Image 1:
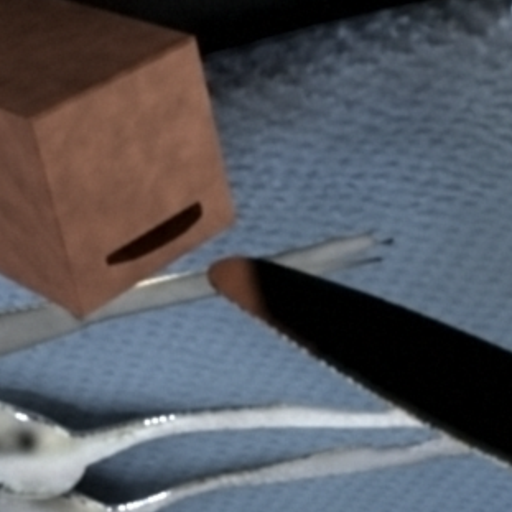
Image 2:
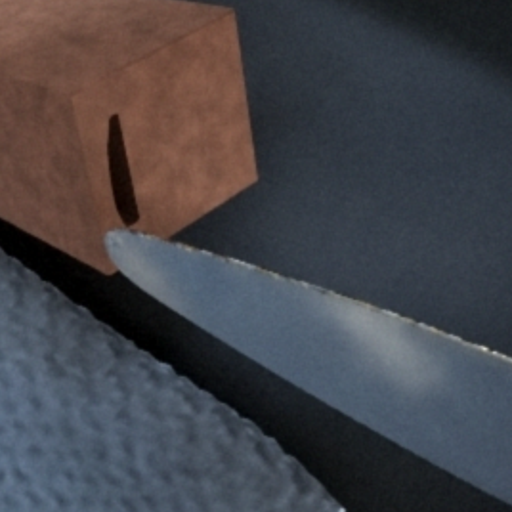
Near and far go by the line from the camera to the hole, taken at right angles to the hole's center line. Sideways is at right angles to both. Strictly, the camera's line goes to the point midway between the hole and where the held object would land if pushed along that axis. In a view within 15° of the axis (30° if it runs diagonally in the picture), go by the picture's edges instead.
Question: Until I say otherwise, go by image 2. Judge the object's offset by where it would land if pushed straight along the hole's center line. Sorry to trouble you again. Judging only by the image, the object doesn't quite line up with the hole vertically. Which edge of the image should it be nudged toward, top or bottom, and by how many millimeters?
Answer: Top, 10.2 mm
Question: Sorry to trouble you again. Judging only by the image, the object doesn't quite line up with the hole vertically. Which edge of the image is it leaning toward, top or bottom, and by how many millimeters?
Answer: Bottom, 10.2 mm
